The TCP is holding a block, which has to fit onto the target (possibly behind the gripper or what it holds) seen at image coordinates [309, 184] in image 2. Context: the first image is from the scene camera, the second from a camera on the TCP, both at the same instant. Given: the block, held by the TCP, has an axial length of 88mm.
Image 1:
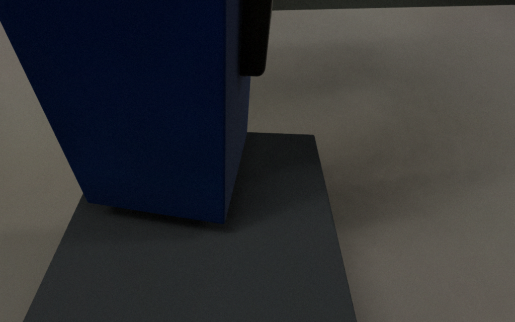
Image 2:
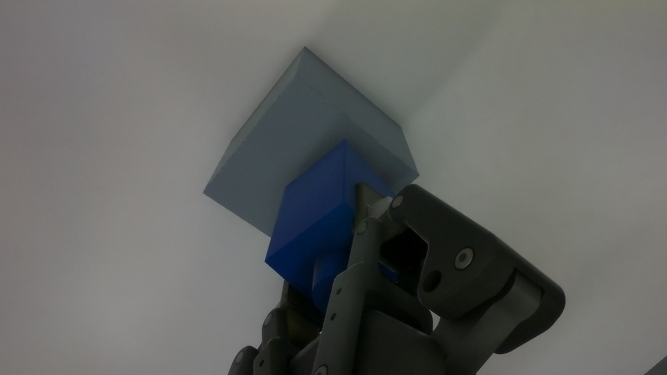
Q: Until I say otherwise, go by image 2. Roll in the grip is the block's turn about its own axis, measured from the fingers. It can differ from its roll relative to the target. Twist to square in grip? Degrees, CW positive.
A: -9.4°

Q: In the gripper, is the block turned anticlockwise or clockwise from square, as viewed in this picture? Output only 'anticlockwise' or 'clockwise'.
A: clockwise

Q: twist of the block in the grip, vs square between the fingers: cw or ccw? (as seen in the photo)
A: cw

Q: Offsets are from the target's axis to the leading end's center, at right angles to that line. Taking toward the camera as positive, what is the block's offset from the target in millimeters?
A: 1 mm

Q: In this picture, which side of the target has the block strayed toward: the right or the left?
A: It has strayed toward the right.

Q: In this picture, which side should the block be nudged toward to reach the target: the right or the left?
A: It should be nudged toward the left.

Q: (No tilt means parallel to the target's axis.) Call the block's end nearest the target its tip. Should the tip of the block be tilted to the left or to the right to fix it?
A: The tip should be tilted to the left.

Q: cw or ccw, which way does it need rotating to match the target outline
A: ccw

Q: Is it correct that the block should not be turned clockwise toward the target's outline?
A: Yes

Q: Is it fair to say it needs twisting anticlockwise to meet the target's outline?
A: Yes
